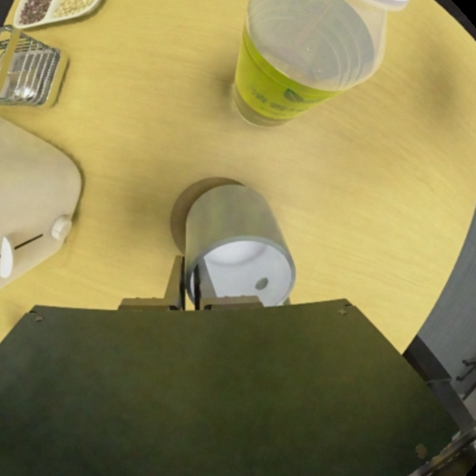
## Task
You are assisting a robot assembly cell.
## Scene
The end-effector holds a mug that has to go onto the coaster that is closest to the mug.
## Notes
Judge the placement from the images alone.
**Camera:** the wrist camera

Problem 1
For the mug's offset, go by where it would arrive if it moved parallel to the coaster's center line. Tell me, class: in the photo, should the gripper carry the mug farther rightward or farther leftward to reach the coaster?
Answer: It should carry it farther leftward.
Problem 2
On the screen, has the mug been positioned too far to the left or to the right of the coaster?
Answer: It has been positioned too far to the right.
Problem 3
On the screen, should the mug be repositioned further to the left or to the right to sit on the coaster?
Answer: It should be repositioned further to the left.
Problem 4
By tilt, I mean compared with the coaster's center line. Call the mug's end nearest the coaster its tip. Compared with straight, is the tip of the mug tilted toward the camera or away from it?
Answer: The tip is tilted 11.5° toward the camera.
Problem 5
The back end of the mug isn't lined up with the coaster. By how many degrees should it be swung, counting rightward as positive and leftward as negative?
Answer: -2.8°
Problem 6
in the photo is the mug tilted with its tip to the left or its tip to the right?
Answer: left
